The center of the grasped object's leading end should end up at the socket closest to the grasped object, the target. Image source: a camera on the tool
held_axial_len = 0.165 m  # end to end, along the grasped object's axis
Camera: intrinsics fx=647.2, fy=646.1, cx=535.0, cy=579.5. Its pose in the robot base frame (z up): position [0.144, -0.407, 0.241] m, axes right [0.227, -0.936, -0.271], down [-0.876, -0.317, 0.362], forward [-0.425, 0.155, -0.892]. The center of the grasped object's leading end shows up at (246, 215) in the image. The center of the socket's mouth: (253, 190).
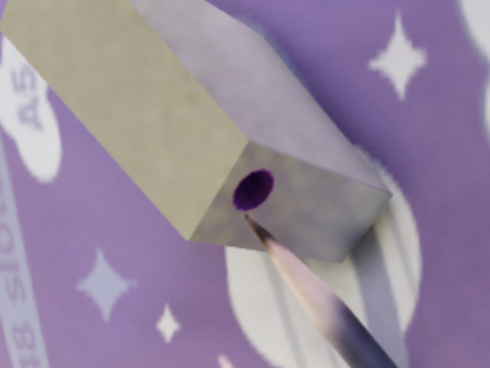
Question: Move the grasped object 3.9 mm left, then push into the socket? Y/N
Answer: No. That move goes the wrong way. Tilt the grasped object's tail end 3° to the near side, pivoting on its leading end. Shift the grasped object 3.9 mm right. Then slide it straight in.
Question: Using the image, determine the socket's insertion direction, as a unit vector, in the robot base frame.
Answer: [0.55, 0.83, 0.00]
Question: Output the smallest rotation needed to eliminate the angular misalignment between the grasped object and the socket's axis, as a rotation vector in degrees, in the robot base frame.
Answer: [-2, 1, 2]
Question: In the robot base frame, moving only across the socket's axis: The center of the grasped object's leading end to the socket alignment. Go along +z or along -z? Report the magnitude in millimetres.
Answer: -z, 1.2 mm
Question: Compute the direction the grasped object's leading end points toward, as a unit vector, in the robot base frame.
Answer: [0.59, 0.81, 0.05]
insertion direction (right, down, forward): [-0.65, -0.75, -0.11]
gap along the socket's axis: 1.9 mm
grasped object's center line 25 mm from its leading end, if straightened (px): (341, 324)
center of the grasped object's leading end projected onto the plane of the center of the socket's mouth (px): (238, 206)
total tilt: 3°
